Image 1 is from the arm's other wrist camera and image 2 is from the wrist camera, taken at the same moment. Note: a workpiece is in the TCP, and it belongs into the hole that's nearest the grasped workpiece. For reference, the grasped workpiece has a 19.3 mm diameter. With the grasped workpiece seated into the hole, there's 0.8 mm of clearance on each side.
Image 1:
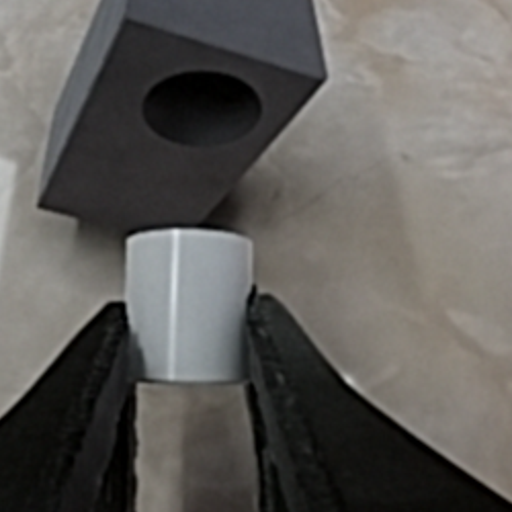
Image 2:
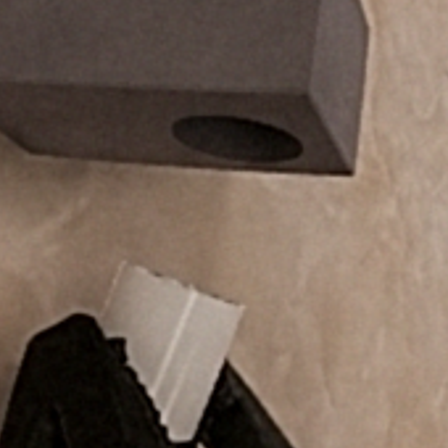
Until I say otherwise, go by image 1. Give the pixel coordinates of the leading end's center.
[189, 244]
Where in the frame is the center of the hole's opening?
[201, 111]
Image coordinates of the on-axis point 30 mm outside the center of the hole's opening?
[201, 270]
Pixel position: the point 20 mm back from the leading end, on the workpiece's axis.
[187, 370]
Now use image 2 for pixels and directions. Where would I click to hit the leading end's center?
[183, 284]
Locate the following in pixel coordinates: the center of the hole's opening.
[236, 140]
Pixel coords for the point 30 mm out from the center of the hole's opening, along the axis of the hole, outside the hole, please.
[204, 330]
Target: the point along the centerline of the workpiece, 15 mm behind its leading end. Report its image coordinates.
[147, 376]
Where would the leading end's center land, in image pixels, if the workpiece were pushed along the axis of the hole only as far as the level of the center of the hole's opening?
[209, 139]
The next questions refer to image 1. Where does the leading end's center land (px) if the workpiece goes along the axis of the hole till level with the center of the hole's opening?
[191, 126]
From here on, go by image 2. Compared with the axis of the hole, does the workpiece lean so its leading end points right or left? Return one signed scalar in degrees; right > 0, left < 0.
+10.8
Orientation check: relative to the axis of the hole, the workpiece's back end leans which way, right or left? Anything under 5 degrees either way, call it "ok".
left
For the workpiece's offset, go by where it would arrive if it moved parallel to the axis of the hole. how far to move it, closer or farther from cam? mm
closer, 2 mm
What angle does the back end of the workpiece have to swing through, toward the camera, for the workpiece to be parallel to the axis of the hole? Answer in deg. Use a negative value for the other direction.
+10.1
